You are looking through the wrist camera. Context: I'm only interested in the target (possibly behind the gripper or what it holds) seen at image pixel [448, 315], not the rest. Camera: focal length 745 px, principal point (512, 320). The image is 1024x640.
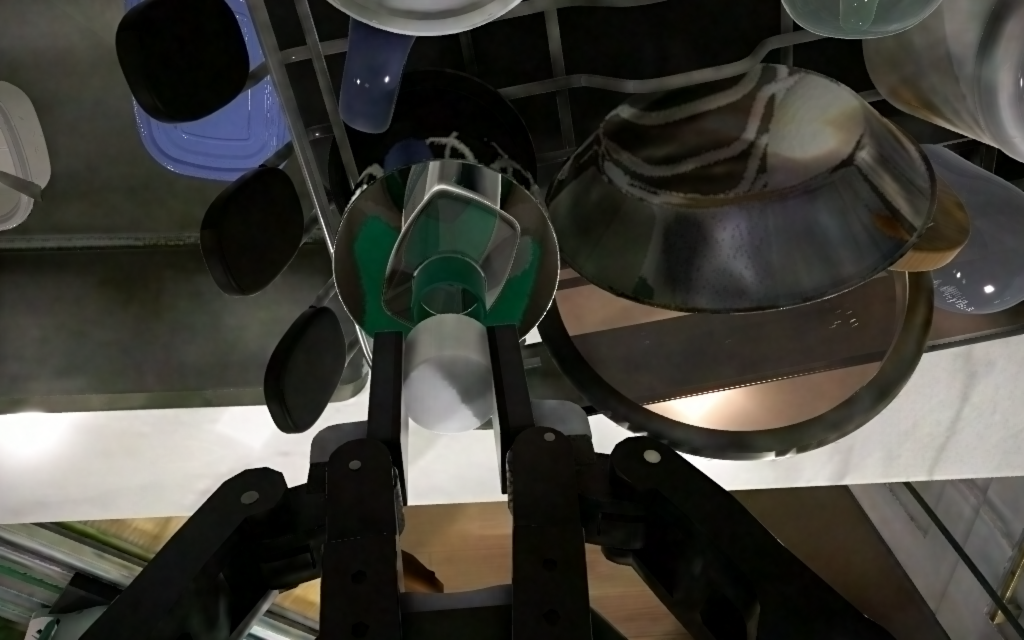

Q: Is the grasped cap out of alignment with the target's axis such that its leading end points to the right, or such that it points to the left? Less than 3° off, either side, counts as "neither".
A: neither

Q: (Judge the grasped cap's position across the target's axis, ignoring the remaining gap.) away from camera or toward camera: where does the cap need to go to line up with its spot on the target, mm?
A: toward camera, 3.3 mm

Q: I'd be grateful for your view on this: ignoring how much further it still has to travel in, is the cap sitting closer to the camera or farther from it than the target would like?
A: farther
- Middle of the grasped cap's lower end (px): (449, 353)
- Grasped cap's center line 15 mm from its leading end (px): (450, 388)
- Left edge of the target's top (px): (410, 315)
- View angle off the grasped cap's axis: 33°
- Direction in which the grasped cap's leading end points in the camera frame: [-0.08, -0.51, 0.86]
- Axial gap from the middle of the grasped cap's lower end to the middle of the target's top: 13.7 mm
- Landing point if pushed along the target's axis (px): (449, 326)
